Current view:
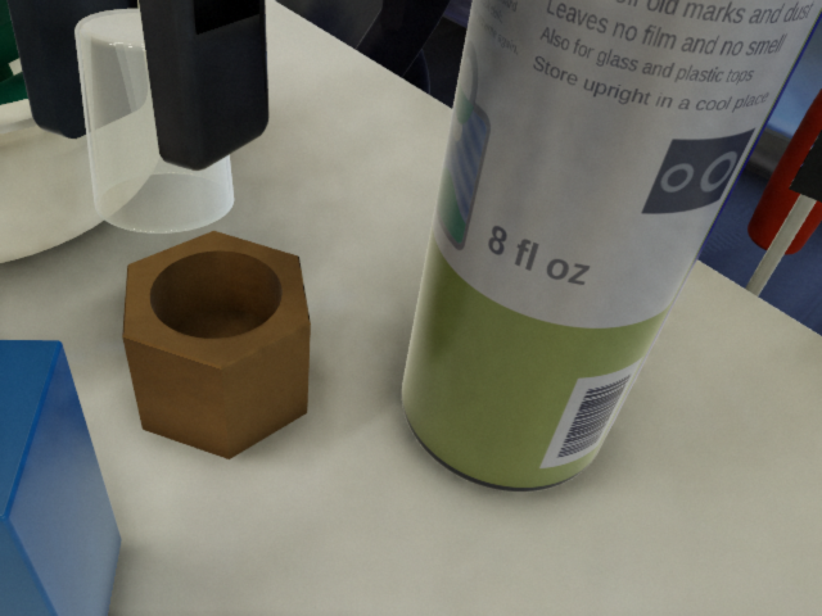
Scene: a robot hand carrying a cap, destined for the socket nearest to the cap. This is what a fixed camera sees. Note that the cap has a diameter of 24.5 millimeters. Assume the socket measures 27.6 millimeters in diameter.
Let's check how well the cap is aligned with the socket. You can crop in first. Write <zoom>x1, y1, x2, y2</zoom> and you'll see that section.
<zoom>0, 10, 410, 420</zoom>
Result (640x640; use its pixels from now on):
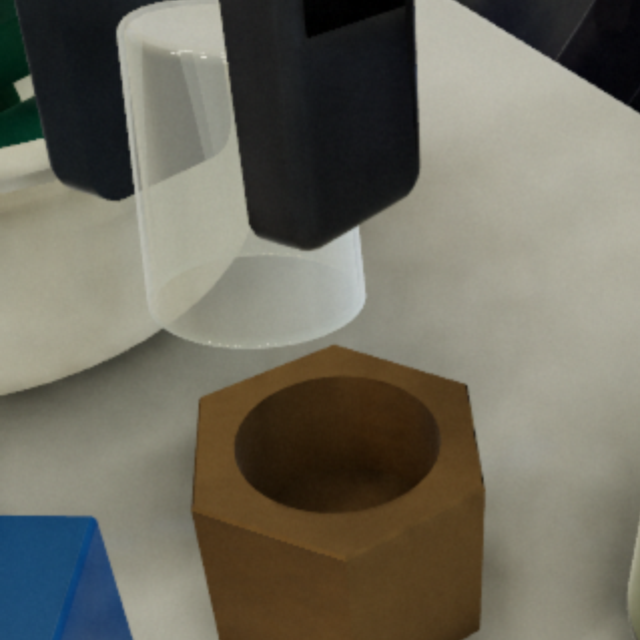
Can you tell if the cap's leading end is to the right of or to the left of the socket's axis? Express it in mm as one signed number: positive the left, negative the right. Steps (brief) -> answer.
Leading end at (259, 297), socket at (339, 440)
Gap along the axis ≈ 27.0 mm
Pushed straight in, it lands at (281, 461)
Its miss has a component of 59.8 px to the left
Scale that way ≈ 7.62 px/mm
Offset = 59.8 / 7.62 = 7.8 mm
Answer: 7.8
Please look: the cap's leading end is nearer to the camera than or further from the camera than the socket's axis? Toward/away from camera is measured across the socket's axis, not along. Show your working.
Leading end at (259, 297), socket at (339, 440)
Gap along the axis ≈ 27.0 mm
Pushed straight in, it lands at (281, 461)
Its miss has a component of 15.4 px nearer to the camera
Scale that way ≈ 5.03 px/mm
Offset = 15.4 / 5.03 = 3.1 mm
Answer: nearer
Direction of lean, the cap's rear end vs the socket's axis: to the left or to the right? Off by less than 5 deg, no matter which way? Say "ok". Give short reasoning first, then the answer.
Leading end at (259, 297)
10 mm back along its center line: (250, 218)
If it were straight, that would be at (249, 225)
The difference has a component of 1.5 px to the right
At about 9.29 px/mm, that's 1.5 / 9.29 = 0.2 mm
Its rear end leans asin(0.2 / 10) = 1° that way, so its leading end points to the left
Answer: ok
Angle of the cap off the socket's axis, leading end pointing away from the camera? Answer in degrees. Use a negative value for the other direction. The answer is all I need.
-9
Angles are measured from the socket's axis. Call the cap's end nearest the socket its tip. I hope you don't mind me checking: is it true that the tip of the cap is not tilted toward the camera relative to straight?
No
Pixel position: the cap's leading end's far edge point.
(256, 253)
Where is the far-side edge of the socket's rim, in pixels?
(330, 376)
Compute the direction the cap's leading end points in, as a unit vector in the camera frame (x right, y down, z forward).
[-0.09, 0.82, 0.57]
